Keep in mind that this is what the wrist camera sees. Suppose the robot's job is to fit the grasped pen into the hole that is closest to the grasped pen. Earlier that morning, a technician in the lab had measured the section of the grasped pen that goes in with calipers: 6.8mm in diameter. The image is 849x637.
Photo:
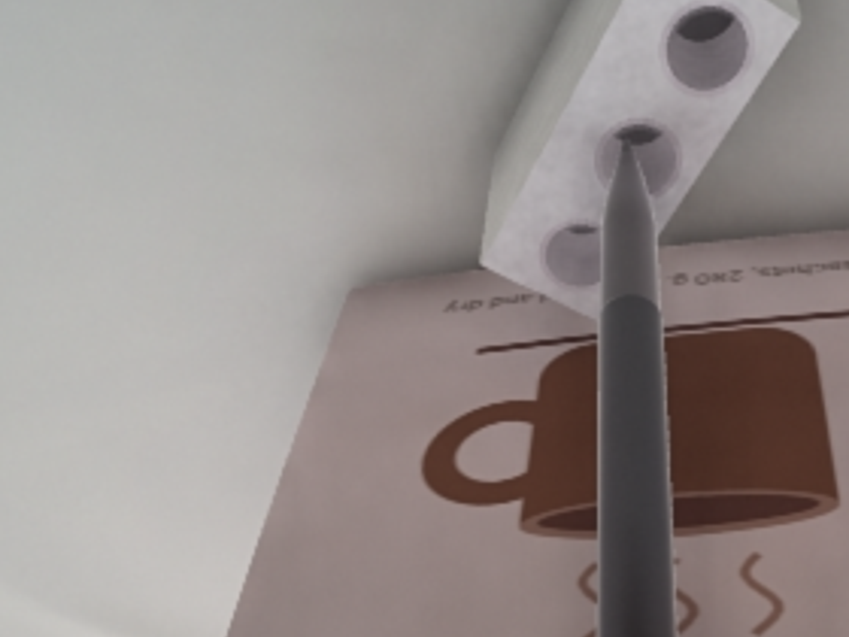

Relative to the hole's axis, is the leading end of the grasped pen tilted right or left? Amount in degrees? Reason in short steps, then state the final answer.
Leading end at [626, 140]
50 mm back along its center line: [630, 363]
If it were straight, that would be at [628, 338]
The difference has a component of 1.0 px right
At about 7.76 px/mm, that's 1.0 / 7.76 = 0.1 mm
Its tail end leans asin(0.1 / 50) = 0° that way
Answer: 0 degrees

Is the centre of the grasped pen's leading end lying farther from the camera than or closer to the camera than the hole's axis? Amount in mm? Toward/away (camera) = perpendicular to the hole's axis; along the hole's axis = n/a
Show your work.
Leading end at [626, 140], hole at [638, 161]
Gap along the axis ≈ 0.0 mm
Pushed straight in, it lands at [626, 140]
Its miss has a component of 20.8 px closer to the camera
Scale that way ≈ 6.15 px/mm
Offset = 20.8 / 6.15 = 3.4 mm
Answer: closer, 3.4 mm

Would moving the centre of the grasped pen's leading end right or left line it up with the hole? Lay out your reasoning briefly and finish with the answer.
Leading end at [626, 140], hole at [638, 161]
Gap along the axis ≈ 0.0 mm
Pushed straight in, it lands at [626, 140]
Its miss has a component of 11.5 px left
Scale that way ≈ 6.37 px/mm
Offset = 11.5 / 6.37 = 1.8 mm
Answer: right

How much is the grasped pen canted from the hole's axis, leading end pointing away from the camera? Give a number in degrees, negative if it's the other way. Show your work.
Leading end at [626, 140]
50 mm back along its center line: [630, 363]
If it were straight, that would be at [628, 338]
The difference has a component of 25.6 px farther from the camera
At about 6.39 px/mm, that's 25.6 / 6.39 = 4.0 mm
Its tail end leans asin(4.0 / 50) = 5° that way, so its leading end points closer to the camera
Answer: -5
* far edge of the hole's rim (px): [638, 196]
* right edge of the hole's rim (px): [676, 159]
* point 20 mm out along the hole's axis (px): [640, 231]
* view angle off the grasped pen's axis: 32 degrees
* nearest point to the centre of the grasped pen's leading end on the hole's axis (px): [638, 161]
